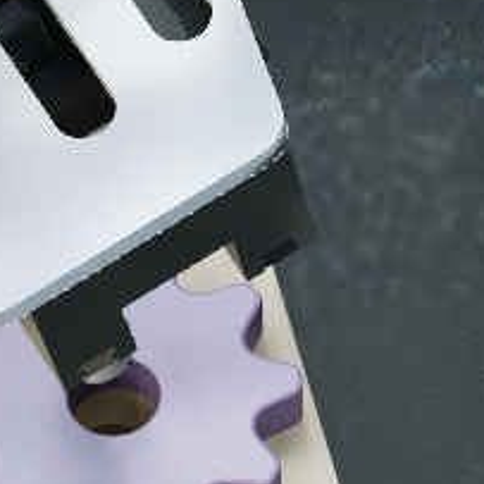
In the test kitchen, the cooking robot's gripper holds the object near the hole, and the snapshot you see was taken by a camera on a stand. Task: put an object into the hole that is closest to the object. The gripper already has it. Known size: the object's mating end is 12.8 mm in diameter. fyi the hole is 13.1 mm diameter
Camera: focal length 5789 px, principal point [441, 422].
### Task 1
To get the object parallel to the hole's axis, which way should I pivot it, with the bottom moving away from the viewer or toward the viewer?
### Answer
toward
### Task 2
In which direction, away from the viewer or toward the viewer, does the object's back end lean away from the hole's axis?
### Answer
toward
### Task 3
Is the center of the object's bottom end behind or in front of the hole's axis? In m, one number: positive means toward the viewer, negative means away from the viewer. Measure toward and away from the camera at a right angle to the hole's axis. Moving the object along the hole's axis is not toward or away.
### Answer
-0.0037
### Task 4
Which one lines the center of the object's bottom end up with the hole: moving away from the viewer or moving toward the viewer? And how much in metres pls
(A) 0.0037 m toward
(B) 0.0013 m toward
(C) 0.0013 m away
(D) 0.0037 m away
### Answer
A
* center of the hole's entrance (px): [113, 395]
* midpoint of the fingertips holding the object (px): [37, 181]
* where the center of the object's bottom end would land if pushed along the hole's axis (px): [99, 374]
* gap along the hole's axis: 0.0072 m
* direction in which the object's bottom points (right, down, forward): [0.12, 0.44, 0.89]
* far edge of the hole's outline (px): [110, 356]
